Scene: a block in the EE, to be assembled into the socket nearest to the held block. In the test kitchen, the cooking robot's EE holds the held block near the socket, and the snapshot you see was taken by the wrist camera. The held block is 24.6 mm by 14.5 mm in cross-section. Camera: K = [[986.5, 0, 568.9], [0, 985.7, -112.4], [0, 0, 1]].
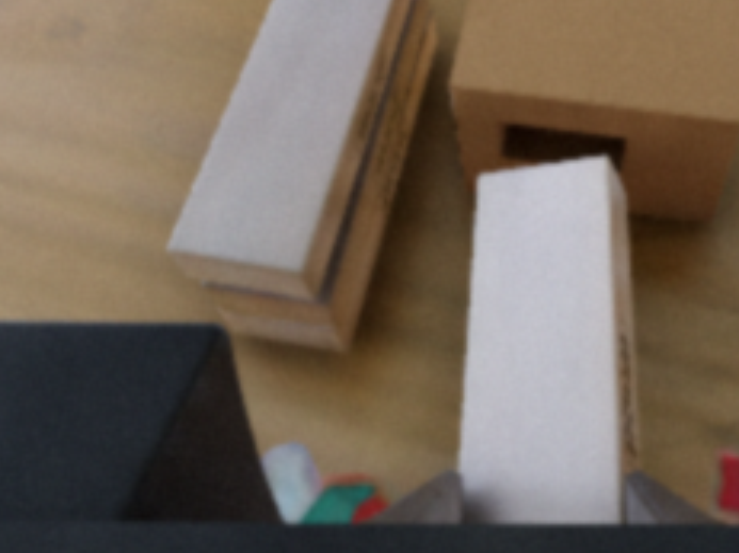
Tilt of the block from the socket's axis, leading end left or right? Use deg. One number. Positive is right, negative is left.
-7
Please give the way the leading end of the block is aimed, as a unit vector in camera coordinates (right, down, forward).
[-0.01, -0.69, 0.72]
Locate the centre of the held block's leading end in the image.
(553, 183)
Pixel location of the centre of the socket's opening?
(561, 148)
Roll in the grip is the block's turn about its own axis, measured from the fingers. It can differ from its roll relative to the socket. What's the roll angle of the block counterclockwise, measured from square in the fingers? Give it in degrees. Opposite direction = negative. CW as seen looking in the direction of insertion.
17
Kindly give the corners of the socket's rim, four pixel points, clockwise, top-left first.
(497, 121), (627, 138), (622, 173), (500, 157)
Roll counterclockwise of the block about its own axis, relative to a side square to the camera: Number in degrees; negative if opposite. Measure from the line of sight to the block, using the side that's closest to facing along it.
16
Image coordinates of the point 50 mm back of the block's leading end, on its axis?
(551, 489)
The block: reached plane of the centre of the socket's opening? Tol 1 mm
no
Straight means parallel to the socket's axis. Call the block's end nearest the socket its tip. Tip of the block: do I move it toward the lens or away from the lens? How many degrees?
Toward the lens, 6°
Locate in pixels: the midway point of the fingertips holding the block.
(535, 498)
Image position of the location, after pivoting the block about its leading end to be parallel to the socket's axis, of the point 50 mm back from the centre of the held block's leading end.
(507, 494)
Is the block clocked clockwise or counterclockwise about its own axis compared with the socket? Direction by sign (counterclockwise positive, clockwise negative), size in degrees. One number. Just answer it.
17
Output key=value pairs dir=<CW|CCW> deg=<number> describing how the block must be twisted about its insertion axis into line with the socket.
dir=CW deg=17
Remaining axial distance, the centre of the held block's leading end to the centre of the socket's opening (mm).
13.9 mm
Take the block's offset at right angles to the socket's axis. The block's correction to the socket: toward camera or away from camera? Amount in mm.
Away from camera, 14.1 mm.
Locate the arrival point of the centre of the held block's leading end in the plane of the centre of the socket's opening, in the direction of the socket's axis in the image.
(563, 115)
